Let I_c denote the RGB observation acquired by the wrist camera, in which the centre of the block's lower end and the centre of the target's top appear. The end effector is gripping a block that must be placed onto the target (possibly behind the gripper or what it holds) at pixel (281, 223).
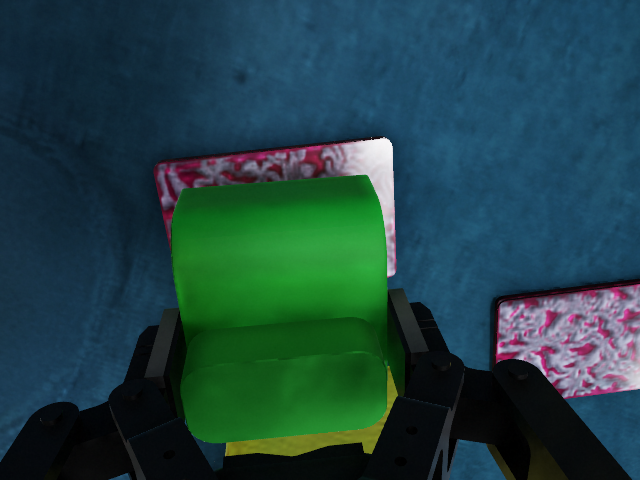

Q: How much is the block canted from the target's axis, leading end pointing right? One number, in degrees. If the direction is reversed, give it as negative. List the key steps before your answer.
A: Leading end at (282, 261)
50 mm back along its center line: (287, 342)
If it were straight, that would be at (288, 340)
The difference has a component of 1.2 px left
At about 3.52 px/mm, that's 1.2 / 3.52 = 0.3 mm
Its rear end leans asin(0.3 / 50) = 0° that way
Final answer: 0
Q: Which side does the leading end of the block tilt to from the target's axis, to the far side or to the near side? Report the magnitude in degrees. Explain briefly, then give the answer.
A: If it were straight, the block would be seen about 27° from end-on
It's seen about 28° from end-on
Its rear end leans 28 - 27 = 1° to the far side, so its leading end points to the near side
Final answer: 1° to the near side
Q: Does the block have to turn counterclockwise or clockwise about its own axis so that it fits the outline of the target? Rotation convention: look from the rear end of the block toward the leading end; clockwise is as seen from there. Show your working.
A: Across its leading end, its midline runs from (194, 268) to (369, 254)
Matched to the target, that would run from (194, 271) to (369, 251)
So it's rolled about 2° clockwise
Final answer: counterclockwise
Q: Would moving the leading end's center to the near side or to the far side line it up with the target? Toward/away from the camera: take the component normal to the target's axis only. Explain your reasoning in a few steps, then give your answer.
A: Leading end at (282, 261), target at (281, 223)
Gap along the axis ≈ 19.3 mm
Pushed straight on, it lands at (281, 239)
Its miss has a component of 15.8 px to the far side
Scale that way ≈ 2.35 px/mm
Offset = 15.8 / 2.35 = 6.7 mm
Final answer: near side
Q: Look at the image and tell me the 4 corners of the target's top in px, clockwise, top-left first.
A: (150, 162), (393, 137), (397, 276), (180, 301)
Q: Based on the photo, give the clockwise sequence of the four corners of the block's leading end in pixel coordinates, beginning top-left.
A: (180, 188), (368, 173), (371, 325), (206, 340)
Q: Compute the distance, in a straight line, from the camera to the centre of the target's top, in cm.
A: 22.7 cm
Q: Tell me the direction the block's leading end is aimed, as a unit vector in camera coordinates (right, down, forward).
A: [-0.08, -0.43, 0.90]
